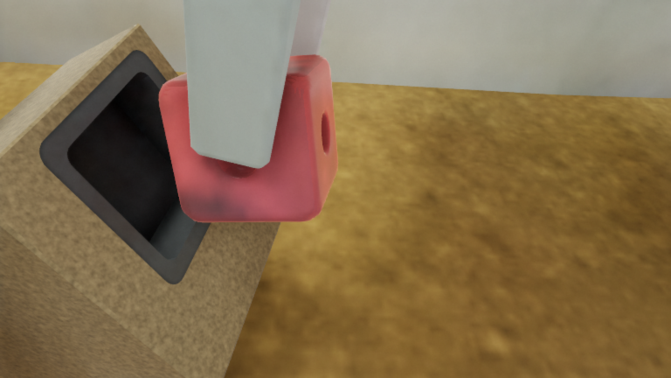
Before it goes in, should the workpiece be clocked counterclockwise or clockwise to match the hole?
counterclockwise
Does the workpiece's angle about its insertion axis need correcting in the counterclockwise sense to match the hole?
Yes.
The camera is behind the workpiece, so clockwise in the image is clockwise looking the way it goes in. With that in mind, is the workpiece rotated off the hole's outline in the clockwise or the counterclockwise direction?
It's rotated off in the clockwise direction.
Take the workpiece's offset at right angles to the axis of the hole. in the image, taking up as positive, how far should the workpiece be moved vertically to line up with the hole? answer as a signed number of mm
-3.0 mm
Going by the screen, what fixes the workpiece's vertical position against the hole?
Bring it lower
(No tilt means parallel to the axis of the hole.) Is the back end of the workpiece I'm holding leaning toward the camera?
No.
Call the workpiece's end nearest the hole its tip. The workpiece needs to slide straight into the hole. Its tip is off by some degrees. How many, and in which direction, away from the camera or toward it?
13 degrees, toward the camera.
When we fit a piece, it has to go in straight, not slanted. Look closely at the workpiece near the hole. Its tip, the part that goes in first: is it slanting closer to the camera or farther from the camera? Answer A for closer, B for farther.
A
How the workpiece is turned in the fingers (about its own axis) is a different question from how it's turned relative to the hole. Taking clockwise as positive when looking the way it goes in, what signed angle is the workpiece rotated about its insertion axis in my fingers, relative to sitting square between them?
2°
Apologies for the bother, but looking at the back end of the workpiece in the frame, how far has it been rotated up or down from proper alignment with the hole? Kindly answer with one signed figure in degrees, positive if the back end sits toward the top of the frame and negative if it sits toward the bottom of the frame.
-16°
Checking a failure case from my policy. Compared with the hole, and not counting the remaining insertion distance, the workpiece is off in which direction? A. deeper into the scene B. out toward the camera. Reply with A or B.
A
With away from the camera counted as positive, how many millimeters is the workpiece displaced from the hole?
3.7 mm
